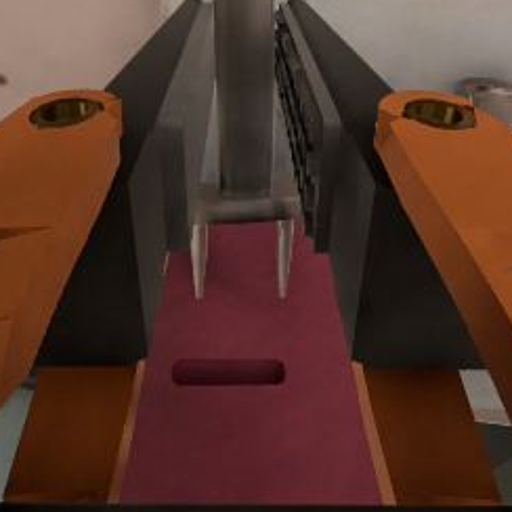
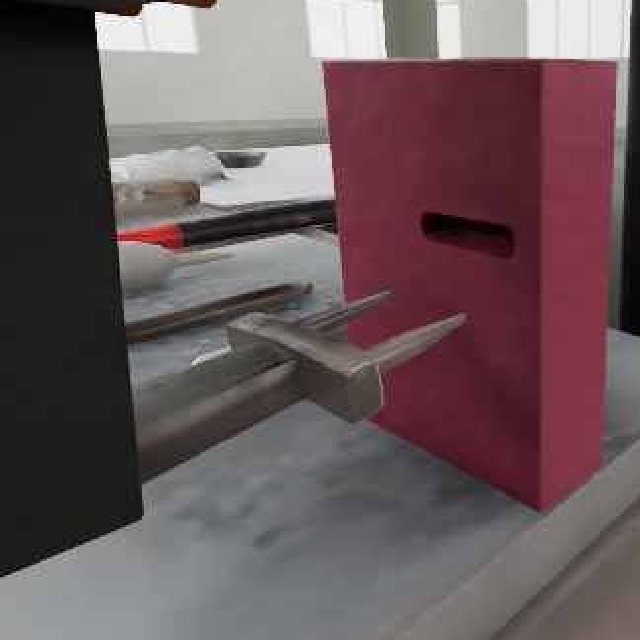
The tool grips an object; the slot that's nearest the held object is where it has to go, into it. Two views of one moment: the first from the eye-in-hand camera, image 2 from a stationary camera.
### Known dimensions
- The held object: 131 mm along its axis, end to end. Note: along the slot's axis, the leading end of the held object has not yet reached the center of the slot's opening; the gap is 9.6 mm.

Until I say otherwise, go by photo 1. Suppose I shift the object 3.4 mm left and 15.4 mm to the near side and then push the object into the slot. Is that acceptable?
No. Tilt the object's back end 7° to the near side, pivoting on its leading end. Then make that move, and guide it straight in.
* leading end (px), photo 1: (240, 296)
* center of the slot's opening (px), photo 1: (228, 372)
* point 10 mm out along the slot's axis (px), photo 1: (228, 343)
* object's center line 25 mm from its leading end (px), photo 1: (240, 218)
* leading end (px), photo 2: (426, 304)
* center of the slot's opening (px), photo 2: (464, 233)
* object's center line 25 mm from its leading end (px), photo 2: (329, 351)
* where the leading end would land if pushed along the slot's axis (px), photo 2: (457, 294)
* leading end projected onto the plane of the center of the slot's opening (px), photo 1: (240, 321)
